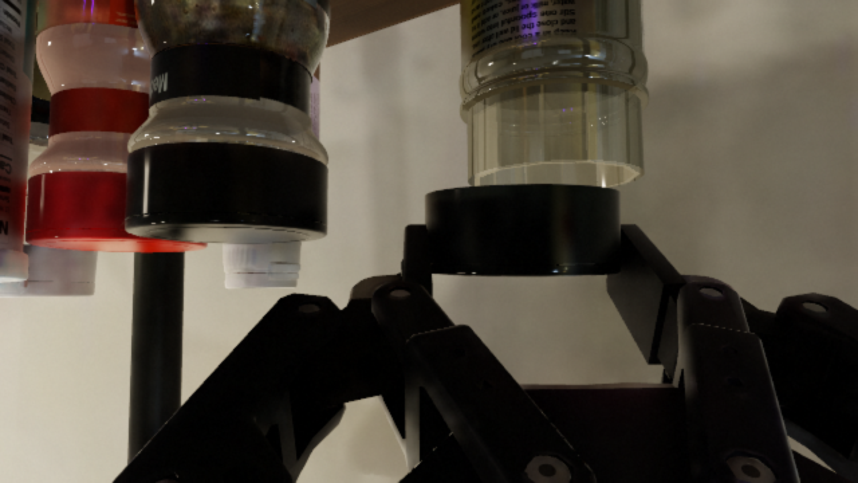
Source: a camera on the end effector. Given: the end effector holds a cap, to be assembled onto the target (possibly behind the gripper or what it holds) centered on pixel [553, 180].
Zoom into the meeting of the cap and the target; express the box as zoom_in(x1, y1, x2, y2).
zoom_in(320, 0, 730, 410)
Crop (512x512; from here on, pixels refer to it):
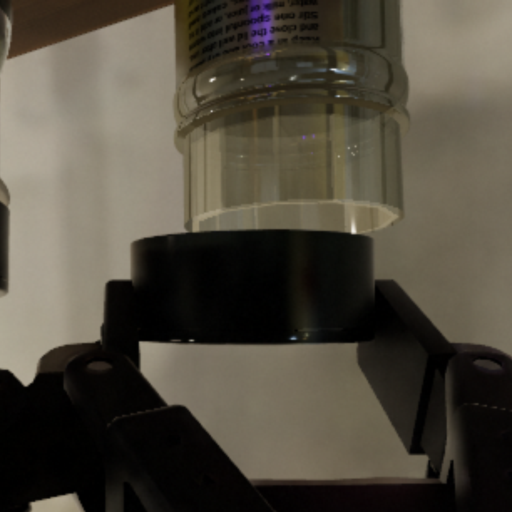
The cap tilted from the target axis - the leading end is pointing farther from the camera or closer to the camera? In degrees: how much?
closer, 4°
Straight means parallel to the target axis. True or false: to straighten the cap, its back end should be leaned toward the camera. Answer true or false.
true
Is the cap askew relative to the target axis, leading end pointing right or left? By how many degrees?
right, 1°
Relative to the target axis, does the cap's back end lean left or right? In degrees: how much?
left, 1°
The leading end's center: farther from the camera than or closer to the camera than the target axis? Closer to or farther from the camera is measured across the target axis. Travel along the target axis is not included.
closer
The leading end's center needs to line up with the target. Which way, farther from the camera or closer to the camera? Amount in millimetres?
farther, 8.9 mm
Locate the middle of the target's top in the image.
[291, 224]
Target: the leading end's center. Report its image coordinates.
[249, 242]
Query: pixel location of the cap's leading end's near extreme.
[244, 229]
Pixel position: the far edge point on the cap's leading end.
[252, 252]
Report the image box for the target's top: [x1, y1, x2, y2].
[191, 200, 398, 242]
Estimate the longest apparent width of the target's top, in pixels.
208 px
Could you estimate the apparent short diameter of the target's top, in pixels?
40 px
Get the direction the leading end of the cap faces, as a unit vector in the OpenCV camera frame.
[0.00, -1.00, 0.02]
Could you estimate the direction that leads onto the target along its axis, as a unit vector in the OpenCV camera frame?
[-0.01, -1.00, 0.10]
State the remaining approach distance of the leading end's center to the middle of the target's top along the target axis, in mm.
5.5 mm
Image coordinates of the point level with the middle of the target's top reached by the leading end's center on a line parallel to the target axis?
[248, 218]
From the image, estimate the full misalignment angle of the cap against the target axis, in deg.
5°
